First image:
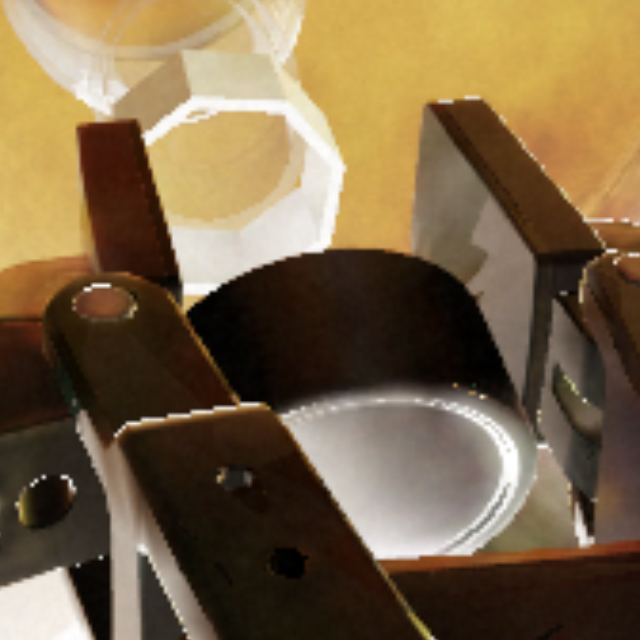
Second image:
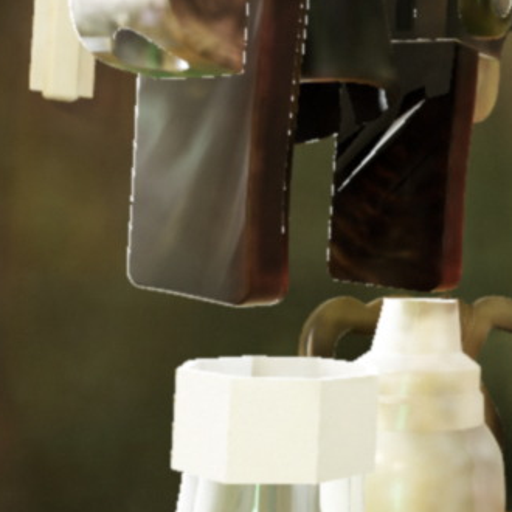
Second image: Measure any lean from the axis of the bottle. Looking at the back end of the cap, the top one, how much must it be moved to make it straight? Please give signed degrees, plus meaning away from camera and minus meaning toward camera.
-7°

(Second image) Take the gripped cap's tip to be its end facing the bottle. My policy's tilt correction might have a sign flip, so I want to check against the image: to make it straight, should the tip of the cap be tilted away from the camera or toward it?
The tip should be tilted away from the camera.

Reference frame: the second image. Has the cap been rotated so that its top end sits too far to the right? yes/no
no

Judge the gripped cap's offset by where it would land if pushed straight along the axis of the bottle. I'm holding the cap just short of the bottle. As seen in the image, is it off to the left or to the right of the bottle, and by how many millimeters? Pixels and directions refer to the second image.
To the left, 1.7 mm

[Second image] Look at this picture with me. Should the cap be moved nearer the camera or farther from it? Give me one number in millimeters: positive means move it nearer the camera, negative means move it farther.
-4.3 mm

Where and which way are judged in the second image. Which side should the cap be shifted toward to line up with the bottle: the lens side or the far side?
the far side
